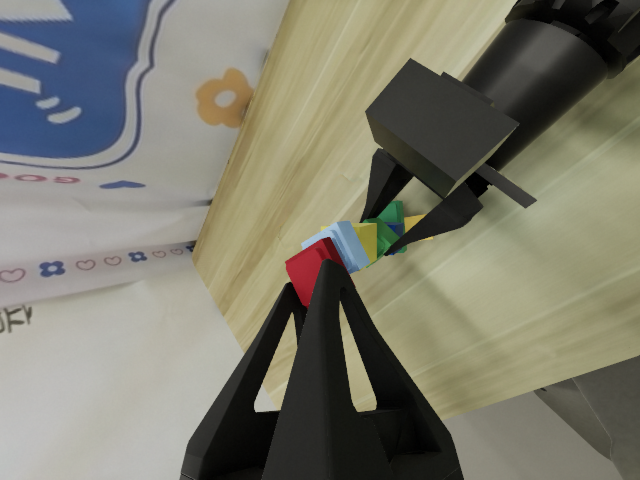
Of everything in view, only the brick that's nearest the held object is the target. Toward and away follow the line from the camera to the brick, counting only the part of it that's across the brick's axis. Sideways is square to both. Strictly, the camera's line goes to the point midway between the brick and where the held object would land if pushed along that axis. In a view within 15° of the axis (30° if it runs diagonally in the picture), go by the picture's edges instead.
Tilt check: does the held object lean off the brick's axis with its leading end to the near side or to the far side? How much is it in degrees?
0°
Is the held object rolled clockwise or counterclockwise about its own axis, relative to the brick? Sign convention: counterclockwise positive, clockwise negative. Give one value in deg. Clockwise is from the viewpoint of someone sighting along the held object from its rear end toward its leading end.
+1
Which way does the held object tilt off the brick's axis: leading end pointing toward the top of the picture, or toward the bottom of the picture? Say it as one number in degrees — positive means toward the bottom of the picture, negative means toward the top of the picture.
-1
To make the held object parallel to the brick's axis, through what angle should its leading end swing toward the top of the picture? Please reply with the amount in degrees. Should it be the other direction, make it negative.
-1
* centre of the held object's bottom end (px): [322, 271]
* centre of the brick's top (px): [323, 257]
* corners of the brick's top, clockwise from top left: [300, 246], [330, 228], [350, 269], [317, 284]
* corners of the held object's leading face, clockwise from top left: [294, 258], [330, 236], [356, 287], [316, 303]
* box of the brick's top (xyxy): [300, 228, 350, 284]
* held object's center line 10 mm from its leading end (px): [313, 276]
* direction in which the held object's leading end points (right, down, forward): [0.54, -0.14, 0.83]
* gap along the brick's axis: 4.1 mm
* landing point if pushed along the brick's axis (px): [326, 269]
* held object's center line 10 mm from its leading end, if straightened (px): [313, 276]
